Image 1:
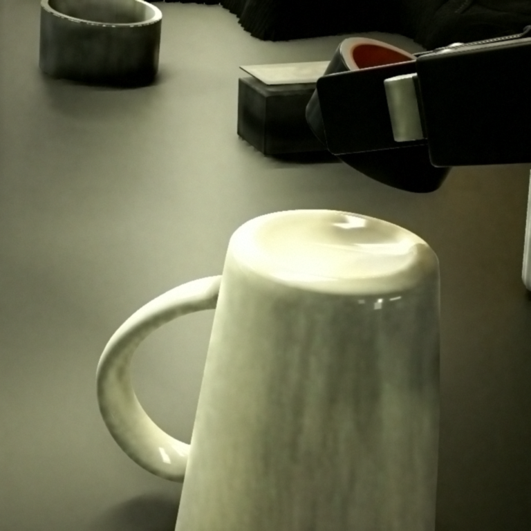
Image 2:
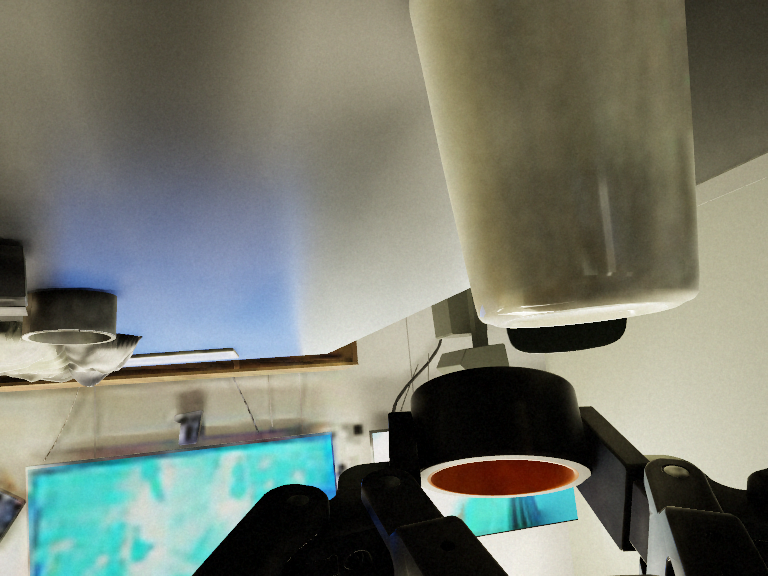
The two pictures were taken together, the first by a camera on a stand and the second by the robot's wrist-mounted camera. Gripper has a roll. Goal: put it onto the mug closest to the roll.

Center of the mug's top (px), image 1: (334, 242)
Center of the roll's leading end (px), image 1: (374, 145)
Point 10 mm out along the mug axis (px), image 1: (338, 209)
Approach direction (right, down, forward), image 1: [-0.08, 0.91, 0.41]
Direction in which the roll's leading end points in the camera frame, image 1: [-0.44, 0.75, 0.49]
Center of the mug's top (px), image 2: (583, 316)
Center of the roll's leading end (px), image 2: (491, 398)
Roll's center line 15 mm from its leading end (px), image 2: (496, 450)
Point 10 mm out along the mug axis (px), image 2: (588, 351)
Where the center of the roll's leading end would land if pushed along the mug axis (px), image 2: (482, 326)
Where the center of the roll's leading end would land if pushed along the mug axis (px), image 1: (366, 211)
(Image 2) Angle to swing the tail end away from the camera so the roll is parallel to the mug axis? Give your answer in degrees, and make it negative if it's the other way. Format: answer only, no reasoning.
+23
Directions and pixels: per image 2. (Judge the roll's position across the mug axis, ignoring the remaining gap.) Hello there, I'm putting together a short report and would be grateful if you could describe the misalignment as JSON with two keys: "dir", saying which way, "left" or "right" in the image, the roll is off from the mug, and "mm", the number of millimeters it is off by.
{"dir": "left", "mm": 28.6}
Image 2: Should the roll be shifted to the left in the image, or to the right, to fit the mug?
It should be shifted to the right.
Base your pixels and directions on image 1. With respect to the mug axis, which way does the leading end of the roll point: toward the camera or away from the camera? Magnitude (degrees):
6° away
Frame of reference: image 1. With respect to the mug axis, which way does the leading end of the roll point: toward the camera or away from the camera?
Away
